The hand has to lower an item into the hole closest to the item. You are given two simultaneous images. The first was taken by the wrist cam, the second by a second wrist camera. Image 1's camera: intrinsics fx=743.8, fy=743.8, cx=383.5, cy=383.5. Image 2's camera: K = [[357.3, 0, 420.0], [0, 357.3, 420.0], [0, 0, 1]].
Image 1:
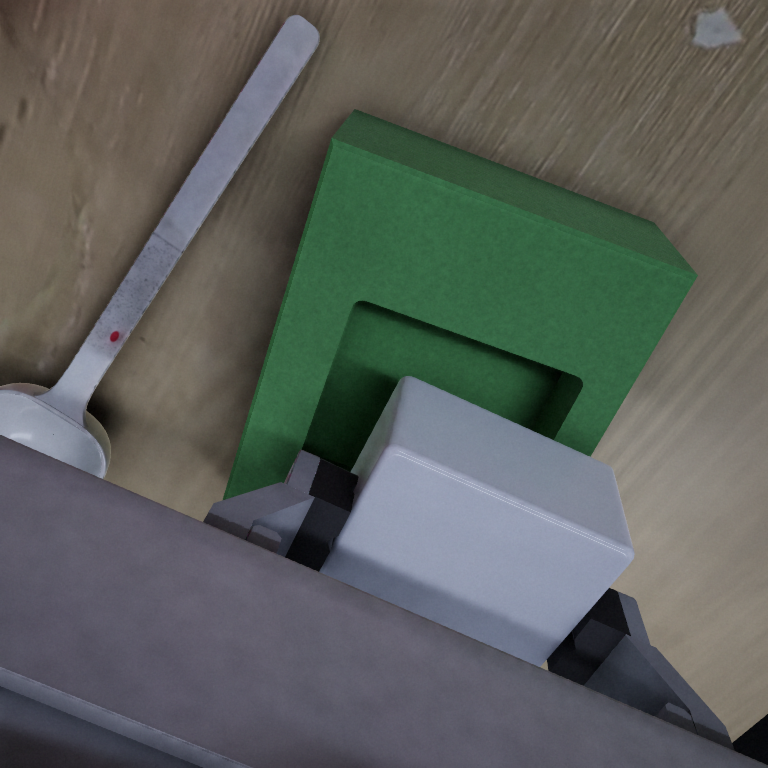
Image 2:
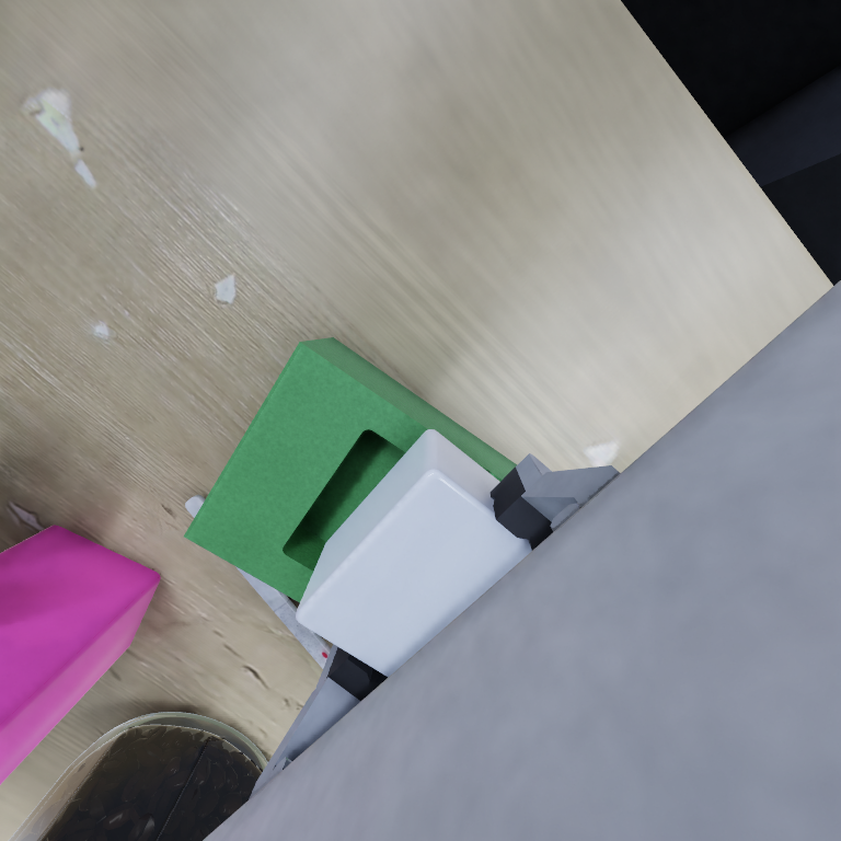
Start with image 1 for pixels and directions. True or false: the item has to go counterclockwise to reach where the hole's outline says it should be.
True.
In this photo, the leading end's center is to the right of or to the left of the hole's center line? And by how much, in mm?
right, 7.7 mm
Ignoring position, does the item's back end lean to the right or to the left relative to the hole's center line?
left
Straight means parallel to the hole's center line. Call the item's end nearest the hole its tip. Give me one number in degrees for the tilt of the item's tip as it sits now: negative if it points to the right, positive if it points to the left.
-2°
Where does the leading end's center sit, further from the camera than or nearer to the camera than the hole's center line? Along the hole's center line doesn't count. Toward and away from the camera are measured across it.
further
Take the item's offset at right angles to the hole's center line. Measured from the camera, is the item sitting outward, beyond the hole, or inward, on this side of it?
Outward
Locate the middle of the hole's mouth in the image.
(428, 436)
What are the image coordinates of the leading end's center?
(458, 503)
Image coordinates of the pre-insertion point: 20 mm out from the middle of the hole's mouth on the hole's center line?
(425, 484)
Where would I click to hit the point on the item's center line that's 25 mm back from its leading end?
(454, 575)
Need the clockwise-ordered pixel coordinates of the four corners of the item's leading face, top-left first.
(403, 371), (617, 468), (504, 614), (316, 535)
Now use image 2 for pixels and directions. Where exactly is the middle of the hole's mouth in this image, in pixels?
(390, 535)
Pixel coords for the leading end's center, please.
(439, 537)
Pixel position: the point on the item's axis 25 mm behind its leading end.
(443, 596)
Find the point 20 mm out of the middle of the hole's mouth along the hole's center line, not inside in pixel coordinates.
(383, 574)
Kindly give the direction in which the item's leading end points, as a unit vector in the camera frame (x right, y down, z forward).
[0.01, -0.30, 0.95]
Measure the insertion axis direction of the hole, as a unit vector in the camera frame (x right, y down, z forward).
[0.02, -0.26, 0.97]
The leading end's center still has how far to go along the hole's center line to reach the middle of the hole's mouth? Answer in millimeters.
6.2 mm
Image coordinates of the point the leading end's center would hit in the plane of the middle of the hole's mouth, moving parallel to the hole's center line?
(439, 527)
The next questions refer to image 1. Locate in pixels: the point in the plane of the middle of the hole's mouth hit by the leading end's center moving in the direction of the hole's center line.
(458, 488)
